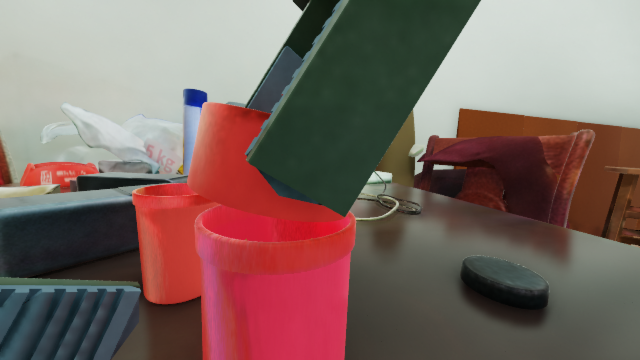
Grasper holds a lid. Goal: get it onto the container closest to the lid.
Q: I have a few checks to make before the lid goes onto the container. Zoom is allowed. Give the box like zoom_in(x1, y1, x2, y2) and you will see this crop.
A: zoom_in(110, 60, 410, 360)
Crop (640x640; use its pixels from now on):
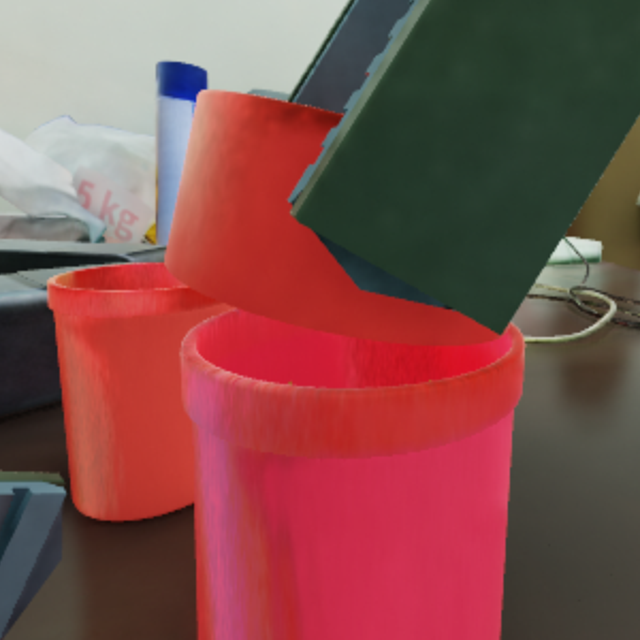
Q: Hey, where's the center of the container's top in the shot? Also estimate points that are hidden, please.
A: (363, 326)
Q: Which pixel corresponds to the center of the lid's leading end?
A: (350, 284)
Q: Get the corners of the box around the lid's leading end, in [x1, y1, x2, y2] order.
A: [164, 242, 508, 346]
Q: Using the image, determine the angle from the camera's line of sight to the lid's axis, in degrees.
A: 78°
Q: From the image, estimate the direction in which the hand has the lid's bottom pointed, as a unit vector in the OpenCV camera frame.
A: [-0.24, 0.96, 0.12]
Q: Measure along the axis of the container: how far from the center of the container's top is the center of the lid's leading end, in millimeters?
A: 5.4 mm
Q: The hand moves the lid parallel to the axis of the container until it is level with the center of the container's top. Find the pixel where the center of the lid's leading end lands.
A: (349, 317)
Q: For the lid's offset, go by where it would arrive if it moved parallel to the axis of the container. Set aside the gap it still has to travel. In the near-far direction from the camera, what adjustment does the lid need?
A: Move it nearer the camera.
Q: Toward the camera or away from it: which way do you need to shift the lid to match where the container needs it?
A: Toward
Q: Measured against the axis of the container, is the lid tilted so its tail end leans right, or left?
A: Right
